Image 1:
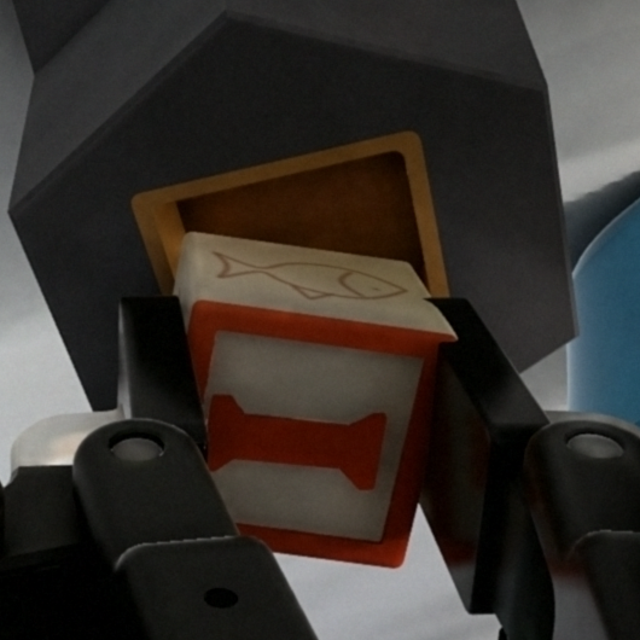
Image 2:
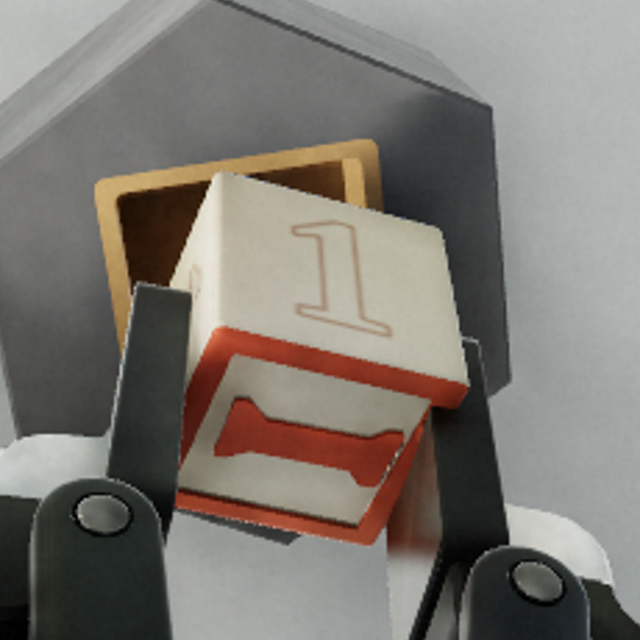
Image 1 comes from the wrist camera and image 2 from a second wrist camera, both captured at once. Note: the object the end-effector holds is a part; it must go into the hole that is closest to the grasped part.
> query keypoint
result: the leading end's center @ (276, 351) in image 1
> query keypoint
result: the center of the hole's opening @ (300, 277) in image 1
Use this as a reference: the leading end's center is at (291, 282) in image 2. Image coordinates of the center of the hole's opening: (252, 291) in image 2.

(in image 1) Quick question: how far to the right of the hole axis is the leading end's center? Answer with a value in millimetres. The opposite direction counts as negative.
-3.9
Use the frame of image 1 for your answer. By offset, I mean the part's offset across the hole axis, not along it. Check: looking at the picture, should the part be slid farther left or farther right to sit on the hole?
Farther right
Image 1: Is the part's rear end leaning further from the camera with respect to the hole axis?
No
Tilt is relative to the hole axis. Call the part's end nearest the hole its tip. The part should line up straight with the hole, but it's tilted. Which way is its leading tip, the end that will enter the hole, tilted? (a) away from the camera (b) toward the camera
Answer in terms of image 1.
a
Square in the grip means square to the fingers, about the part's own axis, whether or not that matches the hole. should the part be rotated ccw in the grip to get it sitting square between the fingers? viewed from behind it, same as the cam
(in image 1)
yes
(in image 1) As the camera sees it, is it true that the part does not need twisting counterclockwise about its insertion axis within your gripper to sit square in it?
No
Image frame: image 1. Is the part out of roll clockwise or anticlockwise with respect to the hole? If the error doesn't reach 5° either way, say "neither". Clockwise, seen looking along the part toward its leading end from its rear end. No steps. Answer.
Clockwise
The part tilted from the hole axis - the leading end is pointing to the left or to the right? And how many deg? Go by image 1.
5° left
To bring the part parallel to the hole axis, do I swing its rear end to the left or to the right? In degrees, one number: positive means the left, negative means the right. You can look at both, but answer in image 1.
5
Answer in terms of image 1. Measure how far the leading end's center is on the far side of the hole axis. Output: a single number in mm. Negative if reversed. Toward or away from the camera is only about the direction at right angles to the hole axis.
4.8
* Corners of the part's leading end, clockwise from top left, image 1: (181, 228), (412, 260), (367, 468), (147, 438)
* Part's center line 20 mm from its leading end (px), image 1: (292, 404)
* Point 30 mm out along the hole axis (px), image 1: (312, 425)
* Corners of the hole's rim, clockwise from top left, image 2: (110, 195), (360, 156), (384, 380), (149, 419)
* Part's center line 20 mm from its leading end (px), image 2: (296, 389)
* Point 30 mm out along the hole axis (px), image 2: (280, 378)
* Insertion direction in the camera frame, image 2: [-0.13, -0.36, 0.92]
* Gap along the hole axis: 9.7 mm
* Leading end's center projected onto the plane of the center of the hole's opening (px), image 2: (281, 258)
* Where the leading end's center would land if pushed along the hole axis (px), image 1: (274, 307)
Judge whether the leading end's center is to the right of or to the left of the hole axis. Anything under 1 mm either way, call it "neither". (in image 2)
Right
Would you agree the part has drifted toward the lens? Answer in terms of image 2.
Yes
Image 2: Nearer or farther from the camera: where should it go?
farther
